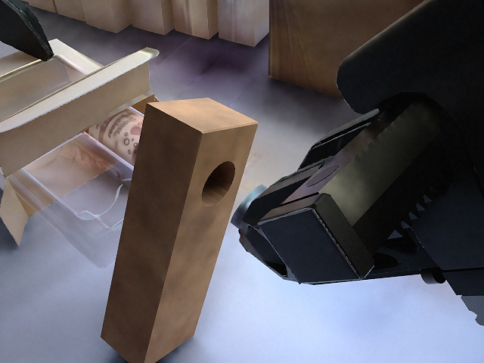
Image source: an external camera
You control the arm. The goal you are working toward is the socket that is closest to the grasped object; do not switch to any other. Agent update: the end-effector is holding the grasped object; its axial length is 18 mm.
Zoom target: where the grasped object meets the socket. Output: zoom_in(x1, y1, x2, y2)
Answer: zoom_in(180, 130, 290, 240)
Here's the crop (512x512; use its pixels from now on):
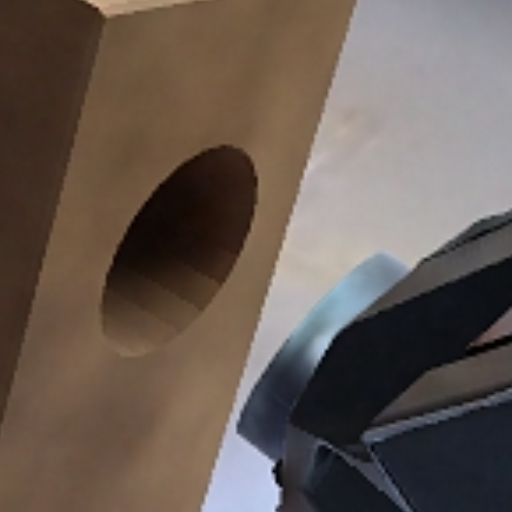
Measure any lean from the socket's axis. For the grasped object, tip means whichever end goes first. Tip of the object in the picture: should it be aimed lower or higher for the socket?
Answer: lower
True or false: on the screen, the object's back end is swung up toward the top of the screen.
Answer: False
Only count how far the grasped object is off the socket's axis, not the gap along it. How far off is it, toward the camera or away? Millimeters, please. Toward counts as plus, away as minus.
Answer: -2.2 mm
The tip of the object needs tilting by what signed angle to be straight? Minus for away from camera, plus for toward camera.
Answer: -13°
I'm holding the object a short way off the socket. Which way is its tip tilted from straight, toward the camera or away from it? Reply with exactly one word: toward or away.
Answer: toward
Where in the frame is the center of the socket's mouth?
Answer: (181, 251)
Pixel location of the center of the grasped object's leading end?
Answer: (313, 342)
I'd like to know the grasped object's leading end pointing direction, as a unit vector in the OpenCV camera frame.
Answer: [-0.77, -0.60, 0.23]
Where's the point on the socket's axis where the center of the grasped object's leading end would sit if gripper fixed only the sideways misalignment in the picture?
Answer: (308, 325)
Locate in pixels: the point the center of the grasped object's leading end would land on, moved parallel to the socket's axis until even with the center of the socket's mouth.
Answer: (187, 268)
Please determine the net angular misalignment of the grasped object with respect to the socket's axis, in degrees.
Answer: 15°
